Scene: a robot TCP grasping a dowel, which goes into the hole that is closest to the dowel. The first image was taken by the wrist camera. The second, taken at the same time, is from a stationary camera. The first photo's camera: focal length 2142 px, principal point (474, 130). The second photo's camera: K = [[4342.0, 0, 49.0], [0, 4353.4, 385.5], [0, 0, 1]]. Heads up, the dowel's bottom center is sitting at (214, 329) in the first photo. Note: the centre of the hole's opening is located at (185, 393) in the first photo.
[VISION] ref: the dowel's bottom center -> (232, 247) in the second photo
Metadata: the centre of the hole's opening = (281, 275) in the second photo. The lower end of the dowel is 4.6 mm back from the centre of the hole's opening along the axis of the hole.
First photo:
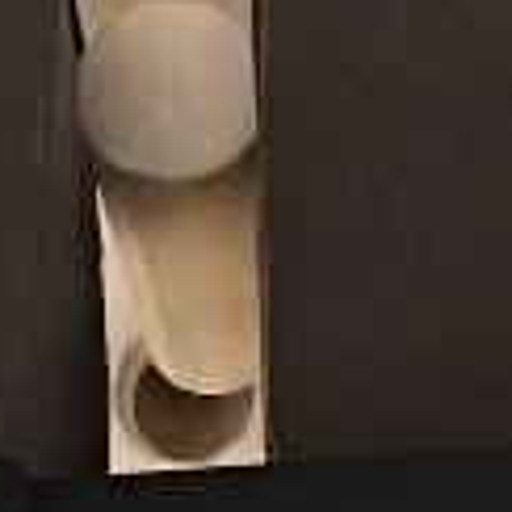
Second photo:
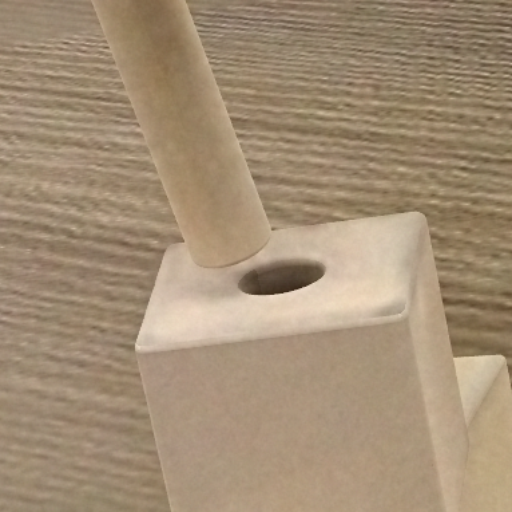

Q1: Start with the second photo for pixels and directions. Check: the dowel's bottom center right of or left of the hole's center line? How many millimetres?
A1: left, 4.6 mm

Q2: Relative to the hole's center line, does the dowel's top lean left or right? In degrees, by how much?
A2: left, 8°

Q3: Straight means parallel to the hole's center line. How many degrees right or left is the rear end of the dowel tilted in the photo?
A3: 8° left.

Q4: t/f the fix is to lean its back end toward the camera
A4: false

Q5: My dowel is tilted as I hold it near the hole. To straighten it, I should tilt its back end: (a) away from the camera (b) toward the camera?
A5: a

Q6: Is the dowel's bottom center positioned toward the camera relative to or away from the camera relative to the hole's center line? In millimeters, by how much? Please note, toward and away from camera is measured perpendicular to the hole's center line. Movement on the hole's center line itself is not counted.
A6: toward, 0.3 mm
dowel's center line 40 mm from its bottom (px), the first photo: (180, 139)
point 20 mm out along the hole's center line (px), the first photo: (175, 379)
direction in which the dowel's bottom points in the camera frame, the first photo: [-0.07, 0.33, 0.94]
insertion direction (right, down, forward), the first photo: [-0.10, 0.16, 0.98]
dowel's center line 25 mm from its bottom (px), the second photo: (158, 51)
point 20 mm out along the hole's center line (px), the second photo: (245, 106)
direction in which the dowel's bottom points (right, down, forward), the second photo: [0.34, 0.82, 0.47]
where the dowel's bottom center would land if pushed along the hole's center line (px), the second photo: (240, 285)
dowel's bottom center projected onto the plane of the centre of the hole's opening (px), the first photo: (215, 333)
